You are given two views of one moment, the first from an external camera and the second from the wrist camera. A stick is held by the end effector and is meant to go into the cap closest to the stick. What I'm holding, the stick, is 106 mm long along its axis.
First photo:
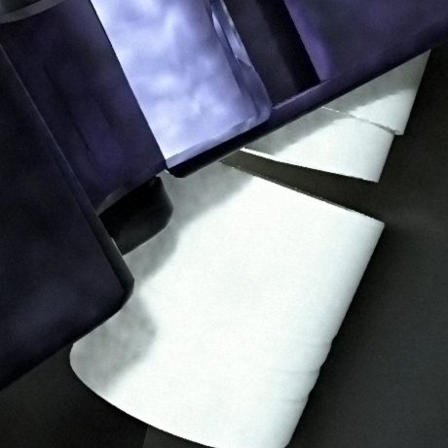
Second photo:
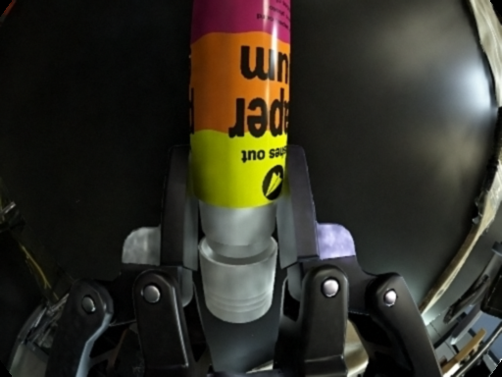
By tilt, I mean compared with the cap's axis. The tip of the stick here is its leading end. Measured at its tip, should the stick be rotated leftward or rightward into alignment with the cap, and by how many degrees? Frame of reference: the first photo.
Leftward, 6.2°

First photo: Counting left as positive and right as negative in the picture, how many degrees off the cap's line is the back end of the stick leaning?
6.2°

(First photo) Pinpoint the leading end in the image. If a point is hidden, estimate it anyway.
(276, 160)

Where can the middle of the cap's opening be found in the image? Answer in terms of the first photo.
(265, 178)

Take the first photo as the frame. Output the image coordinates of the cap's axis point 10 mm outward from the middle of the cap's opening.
(297, 98)

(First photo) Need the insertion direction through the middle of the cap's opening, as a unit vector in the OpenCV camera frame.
[-0.35, 0.91, 0.21]

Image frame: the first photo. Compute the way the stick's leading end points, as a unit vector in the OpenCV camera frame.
[-0.24, 0.95, 0.22]

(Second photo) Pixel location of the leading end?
(238, 238)

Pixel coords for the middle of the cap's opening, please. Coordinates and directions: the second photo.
(238, 243)

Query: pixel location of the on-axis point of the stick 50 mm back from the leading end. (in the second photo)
(239, 97)

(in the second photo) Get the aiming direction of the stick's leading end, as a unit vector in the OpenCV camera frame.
[-0.02, 0.93, 0.37]

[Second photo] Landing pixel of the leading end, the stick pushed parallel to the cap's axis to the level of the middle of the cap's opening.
(238, 243)

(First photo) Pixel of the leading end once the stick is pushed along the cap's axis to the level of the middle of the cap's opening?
(268, 179)

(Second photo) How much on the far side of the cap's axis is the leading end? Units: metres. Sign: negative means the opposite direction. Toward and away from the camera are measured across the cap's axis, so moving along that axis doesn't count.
0.0003
